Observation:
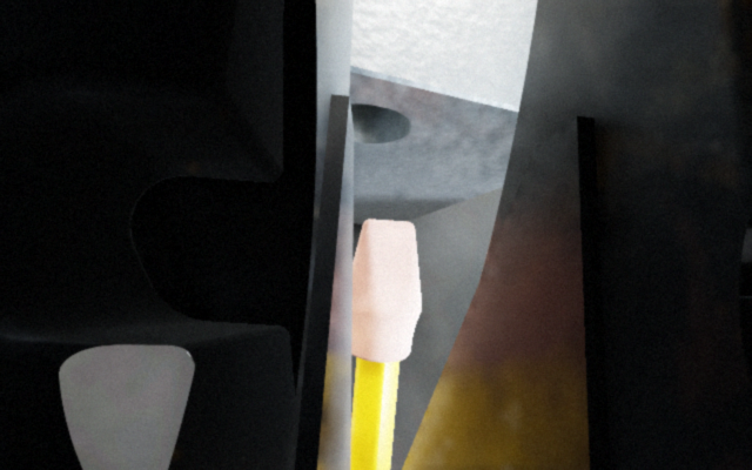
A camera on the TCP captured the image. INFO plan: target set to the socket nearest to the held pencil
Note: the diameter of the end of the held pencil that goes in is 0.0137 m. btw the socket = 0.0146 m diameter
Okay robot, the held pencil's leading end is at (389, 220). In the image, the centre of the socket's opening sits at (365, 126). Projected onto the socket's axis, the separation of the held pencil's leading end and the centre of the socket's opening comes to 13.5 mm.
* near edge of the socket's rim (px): (364, 104)
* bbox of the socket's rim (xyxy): [319, 103, 411, 143]
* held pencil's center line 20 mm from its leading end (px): (380, 332)
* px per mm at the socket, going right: 6.3
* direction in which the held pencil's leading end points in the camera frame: [0.08, -0.99, -0.08]
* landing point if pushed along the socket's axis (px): (393, 145)
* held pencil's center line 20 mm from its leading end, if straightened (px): (382, 338)

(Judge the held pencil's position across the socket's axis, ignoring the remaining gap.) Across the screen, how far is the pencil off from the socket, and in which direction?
4.9 mm to the right

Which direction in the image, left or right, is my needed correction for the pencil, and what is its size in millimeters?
Left, 4.9 mm

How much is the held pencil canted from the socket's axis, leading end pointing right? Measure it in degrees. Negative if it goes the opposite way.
1

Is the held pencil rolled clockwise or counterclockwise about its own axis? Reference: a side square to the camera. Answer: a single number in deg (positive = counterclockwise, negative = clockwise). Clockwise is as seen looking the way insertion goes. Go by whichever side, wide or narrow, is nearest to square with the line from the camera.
-20

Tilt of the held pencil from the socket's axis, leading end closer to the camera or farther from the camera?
closer

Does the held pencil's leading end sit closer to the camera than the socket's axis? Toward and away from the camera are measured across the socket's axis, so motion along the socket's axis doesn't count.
no

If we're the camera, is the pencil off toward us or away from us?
away from us
